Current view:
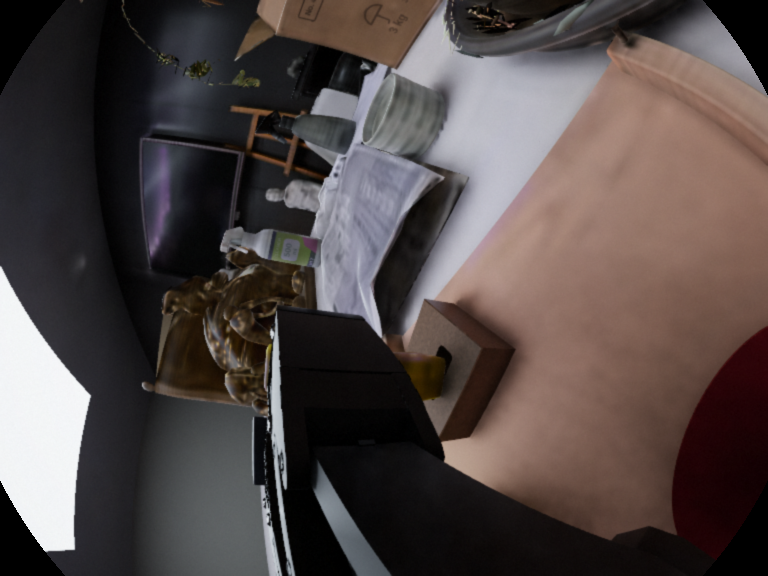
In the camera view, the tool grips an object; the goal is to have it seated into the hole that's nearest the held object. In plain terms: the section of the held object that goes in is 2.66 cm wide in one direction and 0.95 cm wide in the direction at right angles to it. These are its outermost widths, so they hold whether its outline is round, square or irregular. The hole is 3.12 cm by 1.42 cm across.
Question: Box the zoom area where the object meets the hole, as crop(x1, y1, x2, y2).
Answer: crop(370, 330, 490, 450)
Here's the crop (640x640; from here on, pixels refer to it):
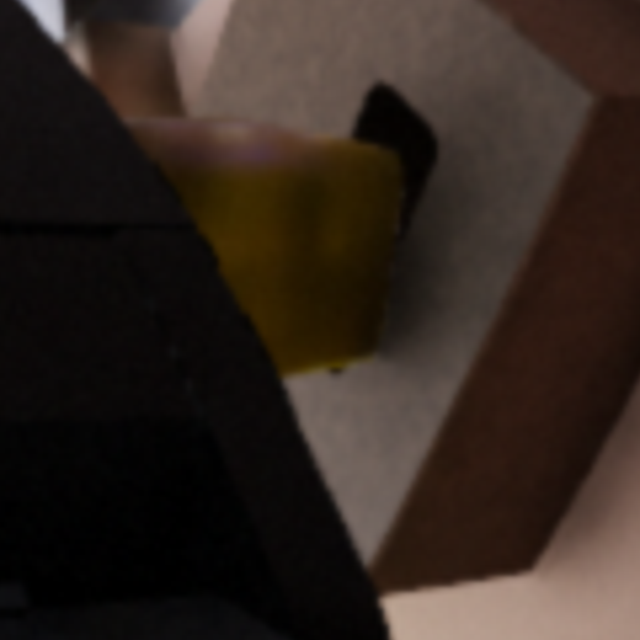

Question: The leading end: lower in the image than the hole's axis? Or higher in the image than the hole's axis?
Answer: lower

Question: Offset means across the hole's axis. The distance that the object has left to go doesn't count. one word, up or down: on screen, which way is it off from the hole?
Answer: down

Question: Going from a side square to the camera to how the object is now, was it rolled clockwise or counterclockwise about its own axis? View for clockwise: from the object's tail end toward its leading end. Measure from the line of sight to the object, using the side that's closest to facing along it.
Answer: clockwise

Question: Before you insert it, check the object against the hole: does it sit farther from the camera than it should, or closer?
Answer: Closer

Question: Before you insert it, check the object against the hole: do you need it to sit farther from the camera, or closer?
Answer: Farther

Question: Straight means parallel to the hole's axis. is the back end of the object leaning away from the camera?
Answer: yes

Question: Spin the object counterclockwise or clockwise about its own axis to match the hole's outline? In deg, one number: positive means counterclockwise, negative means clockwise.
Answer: -21.8

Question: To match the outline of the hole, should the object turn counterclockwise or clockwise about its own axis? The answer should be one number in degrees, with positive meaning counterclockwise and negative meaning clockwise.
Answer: -21.8
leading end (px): (377,252)
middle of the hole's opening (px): (357,230)
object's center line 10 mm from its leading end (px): (293,253)
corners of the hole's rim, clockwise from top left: (376,70), (444,139), (337,386), (280,308)
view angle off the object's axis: 57.0°

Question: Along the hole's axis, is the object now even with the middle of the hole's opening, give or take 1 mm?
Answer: yes
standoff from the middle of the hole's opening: 0.8 mm
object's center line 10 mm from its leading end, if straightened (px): (296,252)
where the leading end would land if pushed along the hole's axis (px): (383,252)
